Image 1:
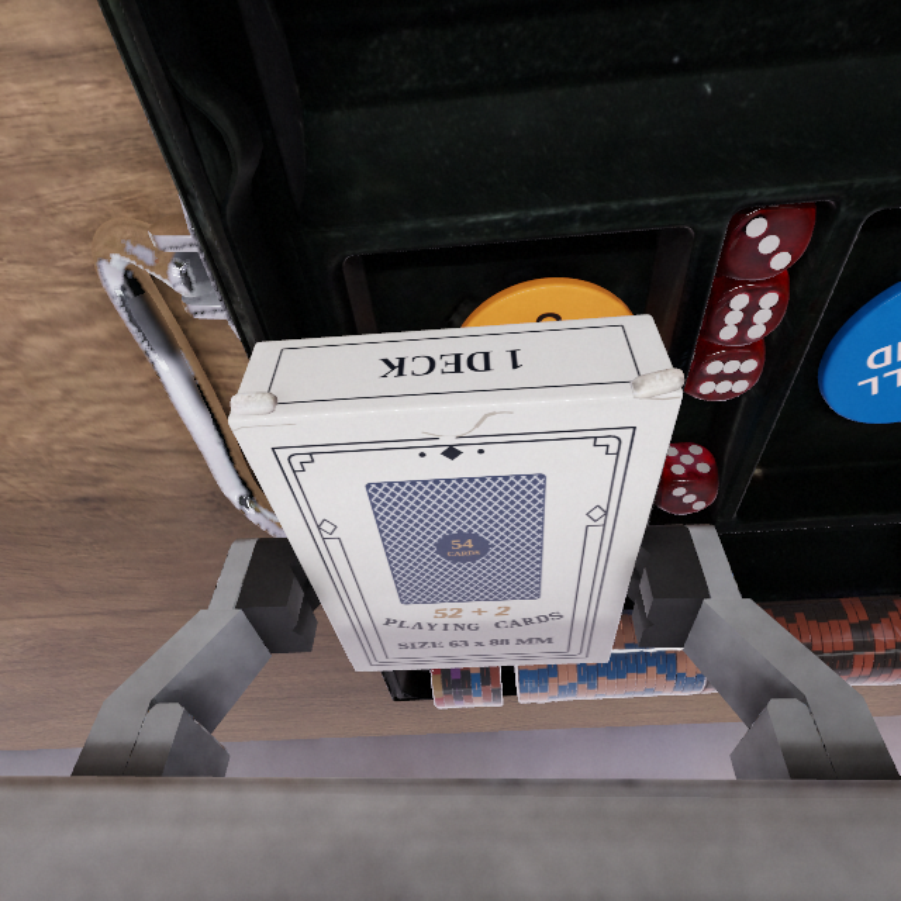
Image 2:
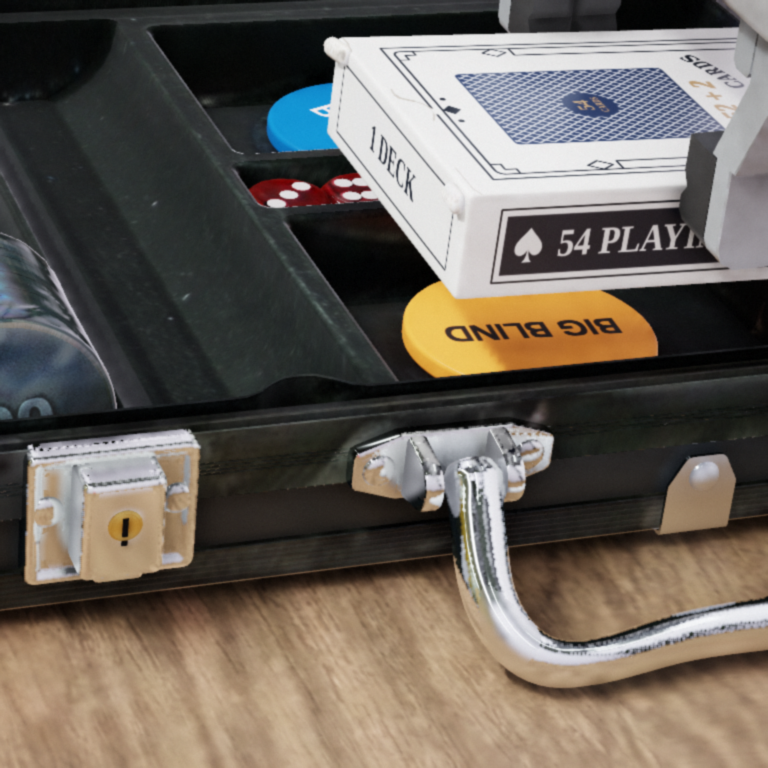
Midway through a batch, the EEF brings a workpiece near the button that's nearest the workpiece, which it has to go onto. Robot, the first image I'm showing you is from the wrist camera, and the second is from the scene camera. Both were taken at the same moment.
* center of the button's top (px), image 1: [545, 371]
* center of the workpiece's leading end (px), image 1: [466, 498]
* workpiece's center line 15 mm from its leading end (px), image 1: [468, 558]
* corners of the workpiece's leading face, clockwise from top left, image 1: [254, 340], [652, 311], [595, 594], [361, 604]
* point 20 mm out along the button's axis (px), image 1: [556, 426]
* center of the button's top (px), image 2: [531, 327]
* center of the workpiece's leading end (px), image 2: [622, 200]
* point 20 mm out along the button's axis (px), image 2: [544, 233]
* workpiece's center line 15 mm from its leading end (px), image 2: [636, 122]
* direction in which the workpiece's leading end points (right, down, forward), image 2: [-0.12, 0.86, 0.49]
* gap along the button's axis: 37 mm
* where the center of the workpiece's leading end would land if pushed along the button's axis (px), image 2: [593, 381]
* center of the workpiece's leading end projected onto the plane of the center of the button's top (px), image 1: [462, 388]
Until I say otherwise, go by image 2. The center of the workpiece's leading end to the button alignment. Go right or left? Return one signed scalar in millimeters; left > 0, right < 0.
+13
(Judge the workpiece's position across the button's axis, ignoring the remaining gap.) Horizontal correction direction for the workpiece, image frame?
left
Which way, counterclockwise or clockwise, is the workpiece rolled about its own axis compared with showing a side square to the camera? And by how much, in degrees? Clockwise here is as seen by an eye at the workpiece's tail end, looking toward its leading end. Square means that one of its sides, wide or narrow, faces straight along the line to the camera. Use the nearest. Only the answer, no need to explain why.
counterclockwise, 29°
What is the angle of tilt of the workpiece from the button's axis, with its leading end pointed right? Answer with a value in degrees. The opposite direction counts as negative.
-1
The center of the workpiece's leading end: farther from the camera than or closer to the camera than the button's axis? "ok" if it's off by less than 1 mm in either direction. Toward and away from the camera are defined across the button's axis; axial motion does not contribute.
closer
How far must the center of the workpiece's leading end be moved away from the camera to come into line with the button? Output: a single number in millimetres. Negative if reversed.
+17
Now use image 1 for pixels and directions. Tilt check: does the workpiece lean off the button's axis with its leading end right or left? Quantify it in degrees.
right, 1°
